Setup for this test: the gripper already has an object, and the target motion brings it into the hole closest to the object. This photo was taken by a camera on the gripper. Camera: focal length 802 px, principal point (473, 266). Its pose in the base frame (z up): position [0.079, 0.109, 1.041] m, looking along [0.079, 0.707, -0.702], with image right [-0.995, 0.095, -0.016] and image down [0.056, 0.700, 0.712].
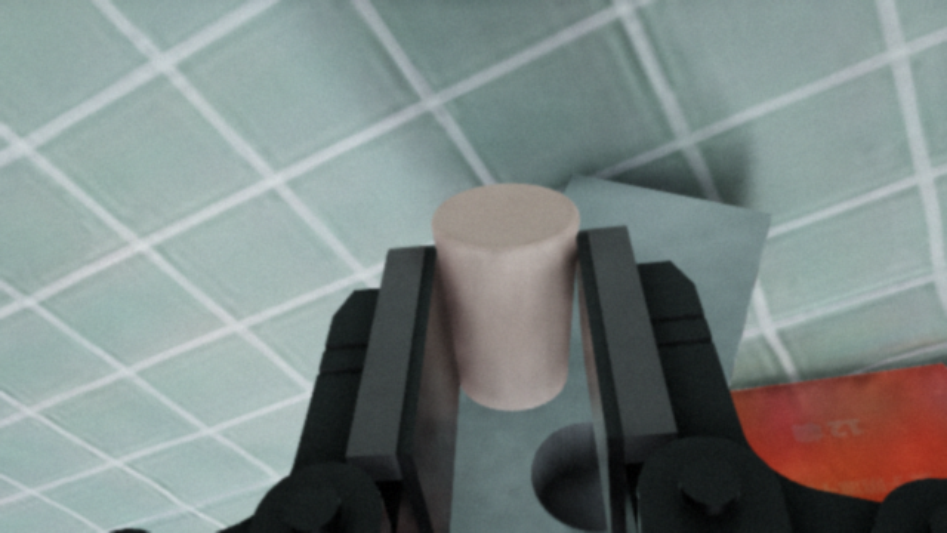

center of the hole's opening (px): (592, 474)
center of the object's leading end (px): (512, 376)
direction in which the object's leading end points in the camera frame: [0.06, 0.86, 0.51]
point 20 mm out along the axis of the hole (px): (595, 408)
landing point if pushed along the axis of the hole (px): (520, 485)

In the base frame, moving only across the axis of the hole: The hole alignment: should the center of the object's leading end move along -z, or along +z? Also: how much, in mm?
-z, 1.8 mm

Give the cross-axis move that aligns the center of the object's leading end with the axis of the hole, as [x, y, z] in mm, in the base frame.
[-12.6, 0.2, -1.8]

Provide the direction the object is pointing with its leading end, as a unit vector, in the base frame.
[0.02, 0.97, 0.25]

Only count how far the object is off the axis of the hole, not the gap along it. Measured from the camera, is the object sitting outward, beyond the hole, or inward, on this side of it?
Inward

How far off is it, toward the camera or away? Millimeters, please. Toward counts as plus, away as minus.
+2.5 mm

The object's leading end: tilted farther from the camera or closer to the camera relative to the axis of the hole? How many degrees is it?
closer, 14°

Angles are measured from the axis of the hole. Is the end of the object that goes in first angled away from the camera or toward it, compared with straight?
toward

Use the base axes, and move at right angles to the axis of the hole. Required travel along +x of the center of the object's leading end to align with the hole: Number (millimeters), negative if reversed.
-12.6

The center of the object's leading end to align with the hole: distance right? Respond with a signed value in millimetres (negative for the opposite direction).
12.5

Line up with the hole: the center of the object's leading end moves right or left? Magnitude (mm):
right, 12.5 mm

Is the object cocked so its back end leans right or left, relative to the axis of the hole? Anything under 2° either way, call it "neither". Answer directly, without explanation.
neither
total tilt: 14°
